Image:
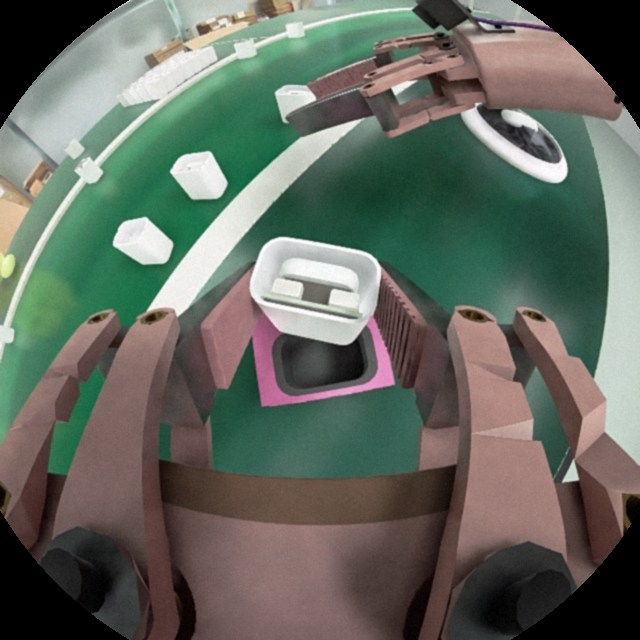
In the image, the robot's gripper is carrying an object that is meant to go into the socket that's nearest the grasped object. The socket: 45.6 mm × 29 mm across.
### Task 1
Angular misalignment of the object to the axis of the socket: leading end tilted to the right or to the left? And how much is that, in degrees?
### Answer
5 degrees left
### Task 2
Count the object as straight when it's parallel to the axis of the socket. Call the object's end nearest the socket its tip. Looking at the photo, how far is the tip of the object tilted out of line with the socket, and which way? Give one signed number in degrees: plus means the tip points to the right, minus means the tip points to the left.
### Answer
-5°
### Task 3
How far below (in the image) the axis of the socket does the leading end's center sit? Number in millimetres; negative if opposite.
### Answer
-21.0
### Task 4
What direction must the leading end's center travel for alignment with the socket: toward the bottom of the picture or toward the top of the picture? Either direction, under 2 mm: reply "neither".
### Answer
Down
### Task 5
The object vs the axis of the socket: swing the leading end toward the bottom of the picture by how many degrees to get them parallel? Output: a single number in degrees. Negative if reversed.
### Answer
-1
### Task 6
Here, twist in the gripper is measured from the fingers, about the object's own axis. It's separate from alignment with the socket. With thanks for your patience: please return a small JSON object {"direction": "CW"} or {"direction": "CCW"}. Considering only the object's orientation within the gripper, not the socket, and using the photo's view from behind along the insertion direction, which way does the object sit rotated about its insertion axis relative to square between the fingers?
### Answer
{"direction": "CW"}
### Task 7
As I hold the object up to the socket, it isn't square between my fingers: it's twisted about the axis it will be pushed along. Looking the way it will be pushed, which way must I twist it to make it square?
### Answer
Counterclockwise
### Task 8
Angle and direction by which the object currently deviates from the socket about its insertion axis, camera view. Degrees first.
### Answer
22° clockwise
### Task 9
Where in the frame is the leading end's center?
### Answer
(317, 314)
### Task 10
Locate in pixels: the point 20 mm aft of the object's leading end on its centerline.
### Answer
(317, 301)
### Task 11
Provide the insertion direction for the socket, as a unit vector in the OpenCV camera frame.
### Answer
[0.10, 0.24, 0.97]
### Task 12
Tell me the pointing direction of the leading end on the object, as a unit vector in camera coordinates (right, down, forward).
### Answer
[0.01, 0.26, 0.96]
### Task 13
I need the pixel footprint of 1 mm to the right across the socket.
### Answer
1.9
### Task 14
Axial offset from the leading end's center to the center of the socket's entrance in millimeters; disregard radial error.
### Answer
Unclear when looking along the axis: probably 4 to 19 mm. A side view would help.
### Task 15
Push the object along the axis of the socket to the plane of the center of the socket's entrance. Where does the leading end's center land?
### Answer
(320, 320)
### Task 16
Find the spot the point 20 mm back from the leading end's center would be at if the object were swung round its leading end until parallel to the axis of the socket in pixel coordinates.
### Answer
(313, 302)
